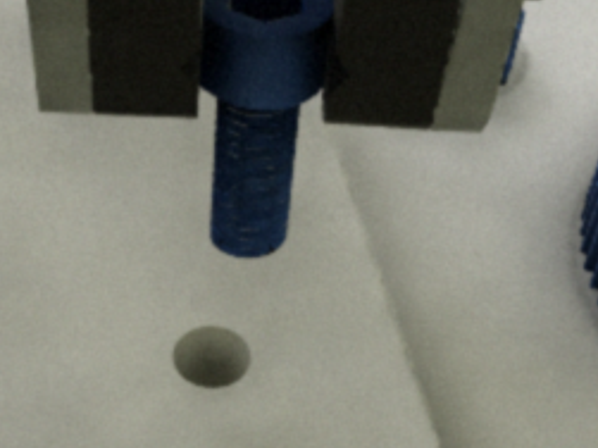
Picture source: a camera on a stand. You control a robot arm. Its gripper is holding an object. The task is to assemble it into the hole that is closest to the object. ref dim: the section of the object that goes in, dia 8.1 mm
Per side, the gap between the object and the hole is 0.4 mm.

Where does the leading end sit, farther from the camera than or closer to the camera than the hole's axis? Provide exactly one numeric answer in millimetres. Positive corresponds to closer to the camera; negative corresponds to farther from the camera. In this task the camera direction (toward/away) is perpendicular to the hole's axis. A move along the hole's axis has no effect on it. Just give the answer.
-0.3

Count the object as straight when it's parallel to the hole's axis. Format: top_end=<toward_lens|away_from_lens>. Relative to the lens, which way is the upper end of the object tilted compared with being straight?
top_end=away_from_lens

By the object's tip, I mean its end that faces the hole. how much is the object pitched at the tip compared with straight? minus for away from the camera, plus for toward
+6.2°

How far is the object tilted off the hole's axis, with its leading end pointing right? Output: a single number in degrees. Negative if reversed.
-0.6

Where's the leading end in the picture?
x=248, y=233

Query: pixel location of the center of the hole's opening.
x=211, y=355

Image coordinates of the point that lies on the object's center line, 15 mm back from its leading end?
x=257, y=116

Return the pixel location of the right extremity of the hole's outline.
x=250, y=357

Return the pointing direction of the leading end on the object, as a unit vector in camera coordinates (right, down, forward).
[-0.03, 0.68, 0.73]

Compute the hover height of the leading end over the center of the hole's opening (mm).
21.0

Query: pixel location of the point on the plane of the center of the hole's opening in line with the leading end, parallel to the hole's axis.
x=239, y=355

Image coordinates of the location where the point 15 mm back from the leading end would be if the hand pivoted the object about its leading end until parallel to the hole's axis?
x=255, y=127

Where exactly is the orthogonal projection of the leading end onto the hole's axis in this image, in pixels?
x=216, y=233
